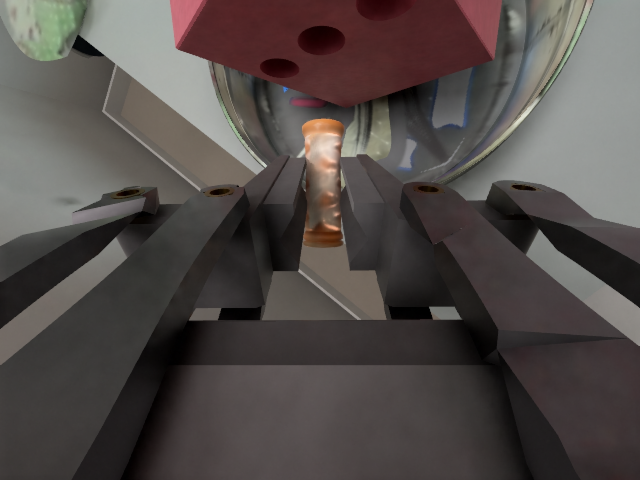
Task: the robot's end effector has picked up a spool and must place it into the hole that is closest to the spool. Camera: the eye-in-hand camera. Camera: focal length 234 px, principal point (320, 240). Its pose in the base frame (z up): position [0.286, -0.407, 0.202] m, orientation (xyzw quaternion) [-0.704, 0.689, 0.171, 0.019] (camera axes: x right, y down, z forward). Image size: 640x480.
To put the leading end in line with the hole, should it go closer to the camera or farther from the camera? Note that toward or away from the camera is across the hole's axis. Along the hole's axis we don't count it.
Closer
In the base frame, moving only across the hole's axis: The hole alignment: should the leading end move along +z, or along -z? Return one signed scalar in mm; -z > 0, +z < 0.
-1.9
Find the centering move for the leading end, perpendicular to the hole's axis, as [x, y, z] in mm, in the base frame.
[0.0, 0.2, 1.9]
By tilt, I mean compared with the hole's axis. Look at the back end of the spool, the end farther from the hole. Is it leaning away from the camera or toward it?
Toward it
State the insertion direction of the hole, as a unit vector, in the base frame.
[1.00, 0.00, 0.00]
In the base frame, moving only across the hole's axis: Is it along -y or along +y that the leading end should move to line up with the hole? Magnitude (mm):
0.2 mm +y
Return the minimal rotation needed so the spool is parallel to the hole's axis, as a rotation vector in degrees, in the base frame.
[0, -6, -1]
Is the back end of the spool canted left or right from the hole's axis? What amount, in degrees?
0 degrees
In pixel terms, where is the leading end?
(323, 126)
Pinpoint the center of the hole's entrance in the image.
(321, 41)
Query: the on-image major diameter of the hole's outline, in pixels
48
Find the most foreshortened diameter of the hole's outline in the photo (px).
29
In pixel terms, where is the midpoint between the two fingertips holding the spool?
(323, 181)
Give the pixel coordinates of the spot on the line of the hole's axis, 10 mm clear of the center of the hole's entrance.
(321, 68)
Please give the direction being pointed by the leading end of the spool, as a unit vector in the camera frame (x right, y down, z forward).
[0.00, -0.99, -0.11]
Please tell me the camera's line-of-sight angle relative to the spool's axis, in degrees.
71
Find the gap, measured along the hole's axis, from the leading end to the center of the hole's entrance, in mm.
32.9
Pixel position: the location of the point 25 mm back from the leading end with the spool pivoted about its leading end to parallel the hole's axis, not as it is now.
(323, 182)
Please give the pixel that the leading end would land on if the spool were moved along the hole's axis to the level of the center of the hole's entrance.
(322, 44)
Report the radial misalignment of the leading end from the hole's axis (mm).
1.9
